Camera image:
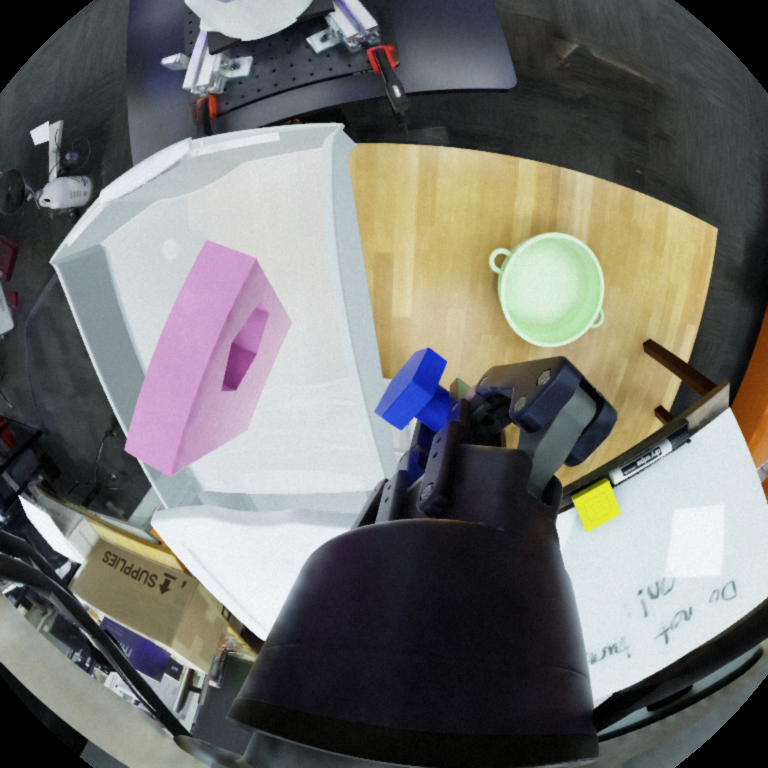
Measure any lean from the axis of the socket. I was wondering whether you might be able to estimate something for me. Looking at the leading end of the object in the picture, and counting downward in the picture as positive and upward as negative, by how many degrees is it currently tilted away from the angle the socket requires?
-12°
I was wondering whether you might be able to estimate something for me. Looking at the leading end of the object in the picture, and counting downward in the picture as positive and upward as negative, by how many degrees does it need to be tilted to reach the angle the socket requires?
+12°
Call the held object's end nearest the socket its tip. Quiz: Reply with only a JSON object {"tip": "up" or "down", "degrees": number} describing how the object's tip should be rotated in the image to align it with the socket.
{"tip": "down", "degrees": 12}
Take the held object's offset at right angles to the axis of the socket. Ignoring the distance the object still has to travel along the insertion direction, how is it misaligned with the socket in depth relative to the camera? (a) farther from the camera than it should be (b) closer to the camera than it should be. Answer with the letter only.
a
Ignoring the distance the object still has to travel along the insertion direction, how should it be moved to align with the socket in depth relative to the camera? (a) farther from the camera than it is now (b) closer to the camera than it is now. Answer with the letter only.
b
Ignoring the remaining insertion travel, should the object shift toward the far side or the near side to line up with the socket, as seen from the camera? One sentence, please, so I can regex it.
It should shift toward the near side.
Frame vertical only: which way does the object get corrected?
Toward the bottom
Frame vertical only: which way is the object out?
Toward the top
